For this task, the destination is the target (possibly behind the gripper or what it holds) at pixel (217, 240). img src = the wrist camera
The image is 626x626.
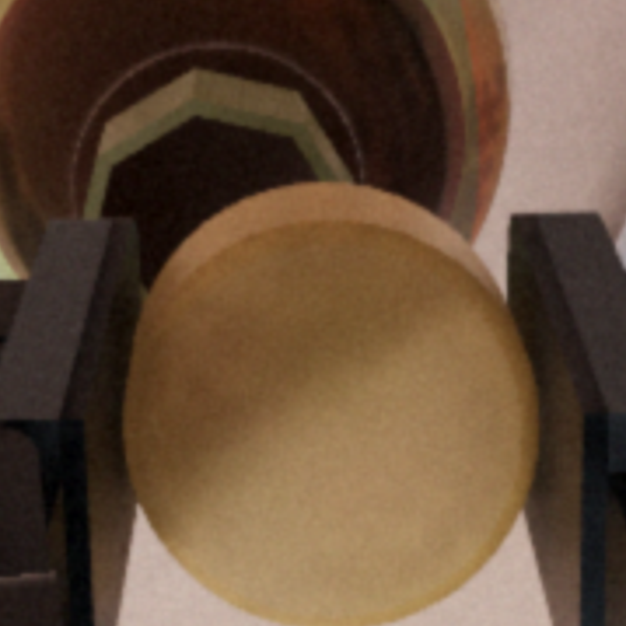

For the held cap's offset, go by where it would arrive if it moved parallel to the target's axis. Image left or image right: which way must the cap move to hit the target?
Image left

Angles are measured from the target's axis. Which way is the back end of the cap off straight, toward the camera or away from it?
Toward the camera, by 4.5°.

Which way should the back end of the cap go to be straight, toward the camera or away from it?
Away from the camera, by 4.5°.

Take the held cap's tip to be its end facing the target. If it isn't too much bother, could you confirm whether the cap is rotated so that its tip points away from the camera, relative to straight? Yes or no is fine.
Yes

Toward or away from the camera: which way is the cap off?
Away from the camera

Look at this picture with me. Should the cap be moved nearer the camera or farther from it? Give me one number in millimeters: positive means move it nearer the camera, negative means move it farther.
+6.4 mm
